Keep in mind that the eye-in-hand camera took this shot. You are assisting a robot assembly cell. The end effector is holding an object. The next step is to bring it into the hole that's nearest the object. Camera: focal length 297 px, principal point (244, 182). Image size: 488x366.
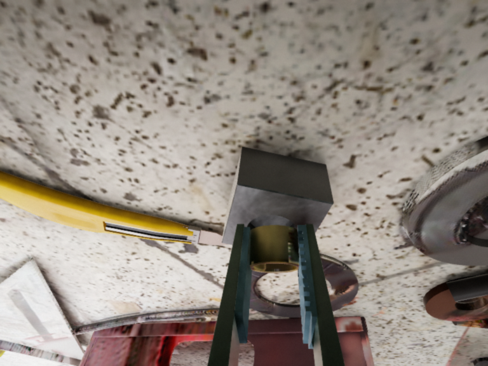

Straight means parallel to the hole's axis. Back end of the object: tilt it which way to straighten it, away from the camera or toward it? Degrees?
Toward the camera, 20°
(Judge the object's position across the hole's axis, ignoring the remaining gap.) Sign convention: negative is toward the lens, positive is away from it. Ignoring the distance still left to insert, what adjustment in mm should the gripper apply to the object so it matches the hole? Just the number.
9
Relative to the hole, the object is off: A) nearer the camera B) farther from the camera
A
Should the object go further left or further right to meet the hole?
left
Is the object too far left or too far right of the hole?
right
